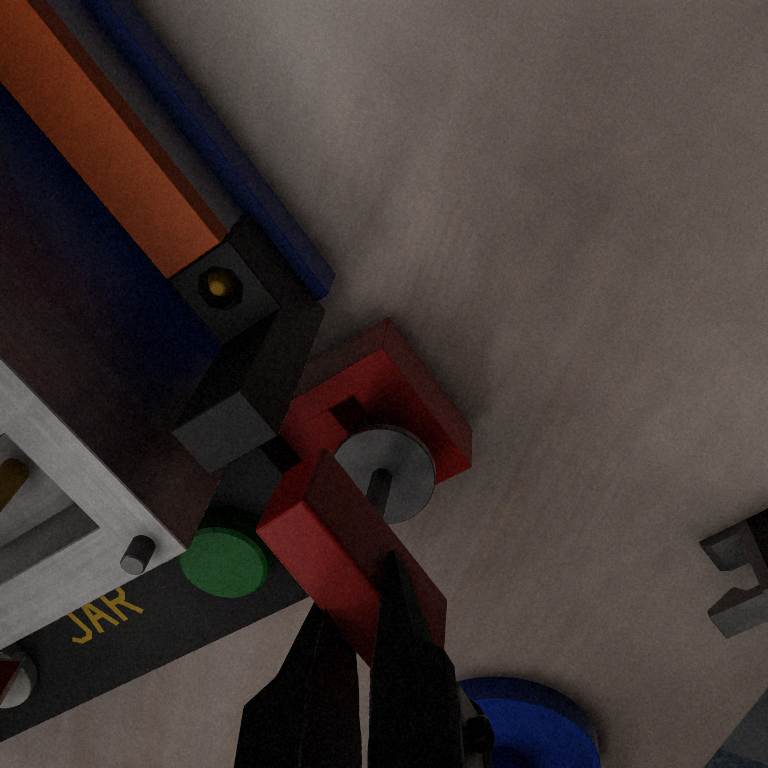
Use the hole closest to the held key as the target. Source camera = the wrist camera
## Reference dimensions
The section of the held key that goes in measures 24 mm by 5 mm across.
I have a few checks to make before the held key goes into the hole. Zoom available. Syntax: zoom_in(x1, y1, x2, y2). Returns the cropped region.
zoom_in(190, 290, 620, 720)
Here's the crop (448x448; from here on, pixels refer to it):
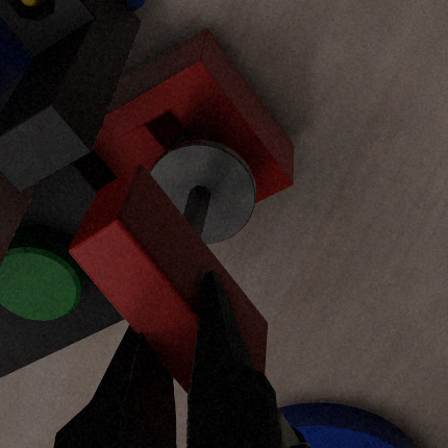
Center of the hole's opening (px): [189, 156]
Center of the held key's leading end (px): [206, 169]
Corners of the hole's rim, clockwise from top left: [145, 124], [170, 110], [231, 187], [207, 200]
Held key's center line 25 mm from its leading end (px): [195, 215]
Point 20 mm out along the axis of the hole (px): [180, 203]
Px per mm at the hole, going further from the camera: 3.3
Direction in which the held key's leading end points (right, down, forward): [0.11, -0.33, 0.94]
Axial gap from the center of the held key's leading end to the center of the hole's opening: 4 mm
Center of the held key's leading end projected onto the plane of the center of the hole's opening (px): [208, 160]
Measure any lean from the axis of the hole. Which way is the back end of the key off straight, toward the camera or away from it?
Toward the camera, by 9°.
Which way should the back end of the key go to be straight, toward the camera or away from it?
Away from the camera, by 9°.
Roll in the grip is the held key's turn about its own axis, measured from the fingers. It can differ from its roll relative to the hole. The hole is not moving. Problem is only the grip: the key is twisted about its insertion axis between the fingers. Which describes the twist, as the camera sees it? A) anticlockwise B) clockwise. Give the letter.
A
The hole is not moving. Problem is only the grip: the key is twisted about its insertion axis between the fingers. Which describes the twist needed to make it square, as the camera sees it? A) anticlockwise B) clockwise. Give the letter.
B
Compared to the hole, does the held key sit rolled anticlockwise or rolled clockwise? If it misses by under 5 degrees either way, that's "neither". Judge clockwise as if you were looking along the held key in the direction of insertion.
neither
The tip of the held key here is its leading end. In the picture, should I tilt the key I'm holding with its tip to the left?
Yes
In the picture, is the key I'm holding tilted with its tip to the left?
No
